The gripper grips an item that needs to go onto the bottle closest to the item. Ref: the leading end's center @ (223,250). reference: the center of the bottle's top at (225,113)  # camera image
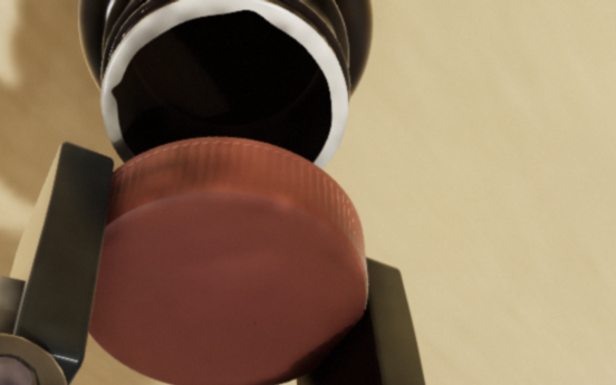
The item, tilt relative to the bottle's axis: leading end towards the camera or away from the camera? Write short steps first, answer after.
Leading end at (223,250)
10 mm back along its center line: (221,300)
If it were straight, that would be at (222,297)
The difference has a component of 2.3 px away from the camera
At about 5.19 px/mm, that's 2.3 / 5.19 = 0.4 mm
Its tail end leans asin(0.4 / 10) = 2° that way, so its leading end points towards the camera
Answer: Towards

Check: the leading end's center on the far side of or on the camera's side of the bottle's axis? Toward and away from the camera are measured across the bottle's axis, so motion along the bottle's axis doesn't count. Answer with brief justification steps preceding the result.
Leading end at (223,250), bottle at (225,113)
Gap along the axis ≈ 9.7 mm
Pushed straight on, it lands at (224,209)
Its miss has a component of 95.2 px away from the camera
Scale that way ≈ 5.55 px/mm
Offset = 95.2 / 5.55 = 17.2 mm
Answer: Far side
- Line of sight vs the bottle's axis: 32 degrees
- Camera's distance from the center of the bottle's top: 12.3 cm
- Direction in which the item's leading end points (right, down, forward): [-0.02, -0.70, 0.71]
